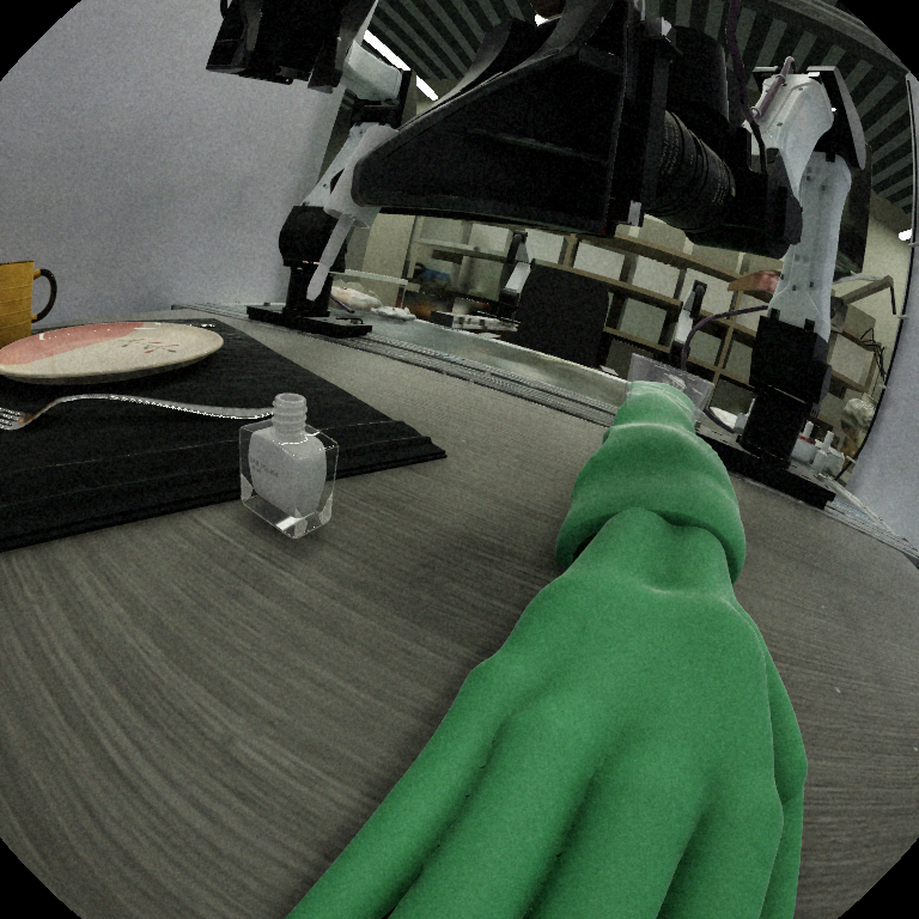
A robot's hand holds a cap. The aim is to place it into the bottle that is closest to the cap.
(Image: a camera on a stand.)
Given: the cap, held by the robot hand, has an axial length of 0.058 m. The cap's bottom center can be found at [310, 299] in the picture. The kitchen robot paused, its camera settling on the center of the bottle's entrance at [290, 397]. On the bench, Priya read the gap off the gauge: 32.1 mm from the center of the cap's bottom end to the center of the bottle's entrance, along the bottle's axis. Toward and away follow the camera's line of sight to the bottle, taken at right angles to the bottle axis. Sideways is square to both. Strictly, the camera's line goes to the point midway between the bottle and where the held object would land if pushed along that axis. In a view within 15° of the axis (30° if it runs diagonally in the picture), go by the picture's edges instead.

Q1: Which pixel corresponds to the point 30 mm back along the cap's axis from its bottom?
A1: [351, 210]
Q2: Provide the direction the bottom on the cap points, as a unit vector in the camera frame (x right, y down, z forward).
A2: [-0.42, 0.87, 0.25]
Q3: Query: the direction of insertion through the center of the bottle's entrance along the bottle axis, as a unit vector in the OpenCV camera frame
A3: [-0.22, 0.90, 0.38]
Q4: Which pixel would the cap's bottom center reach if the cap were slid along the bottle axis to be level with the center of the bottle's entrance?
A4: [297, 399]
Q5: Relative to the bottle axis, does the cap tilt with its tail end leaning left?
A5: no
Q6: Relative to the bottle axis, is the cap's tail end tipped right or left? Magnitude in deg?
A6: right, 14°
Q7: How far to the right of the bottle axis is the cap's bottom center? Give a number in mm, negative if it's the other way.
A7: 2
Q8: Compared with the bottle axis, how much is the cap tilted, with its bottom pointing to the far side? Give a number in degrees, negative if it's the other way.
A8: -1
